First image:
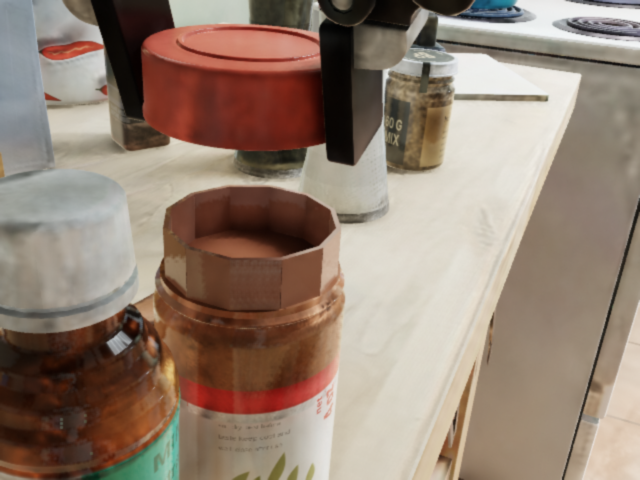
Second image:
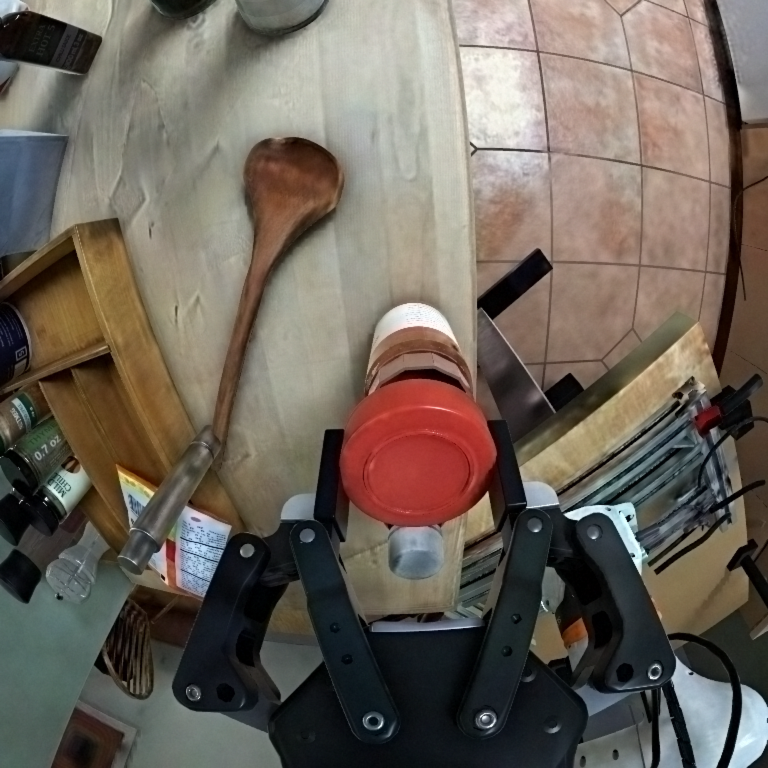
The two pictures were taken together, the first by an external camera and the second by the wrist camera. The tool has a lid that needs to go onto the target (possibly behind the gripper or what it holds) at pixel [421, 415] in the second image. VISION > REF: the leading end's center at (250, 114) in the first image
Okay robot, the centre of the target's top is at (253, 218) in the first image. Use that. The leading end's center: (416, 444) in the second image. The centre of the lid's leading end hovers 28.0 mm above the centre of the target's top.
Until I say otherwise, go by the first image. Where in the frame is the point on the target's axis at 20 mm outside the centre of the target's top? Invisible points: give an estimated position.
(254, 150)
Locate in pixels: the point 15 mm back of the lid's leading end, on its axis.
(251, 58)
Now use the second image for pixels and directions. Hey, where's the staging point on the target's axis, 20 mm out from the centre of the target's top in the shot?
(424, 440)
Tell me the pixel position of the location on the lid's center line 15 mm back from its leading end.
(418, 469)
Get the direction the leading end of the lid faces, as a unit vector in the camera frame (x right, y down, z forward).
[0.02, -0.45, 0.89]
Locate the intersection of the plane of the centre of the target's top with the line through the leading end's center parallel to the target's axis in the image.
(413, 407)
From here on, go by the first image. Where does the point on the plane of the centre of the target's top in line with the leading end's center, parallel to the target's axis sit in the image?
(249, 210)
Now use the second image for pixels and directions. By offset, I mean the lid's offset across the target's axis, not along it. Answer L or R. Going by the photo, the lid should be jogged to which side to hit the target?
R
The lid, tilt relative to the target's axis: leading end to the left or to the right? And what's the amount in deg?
left, 1°
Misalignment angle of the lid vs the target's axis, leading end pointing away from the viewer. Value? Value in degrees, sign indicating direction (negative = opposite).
0
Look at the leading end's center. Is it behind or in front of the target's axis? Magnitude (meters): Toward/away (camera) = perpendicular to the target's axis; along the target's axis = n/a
in front, 0.004 m
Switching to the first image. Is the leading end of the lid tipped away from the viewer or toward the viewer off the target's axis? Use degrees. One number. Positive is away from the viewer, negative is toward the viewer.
1
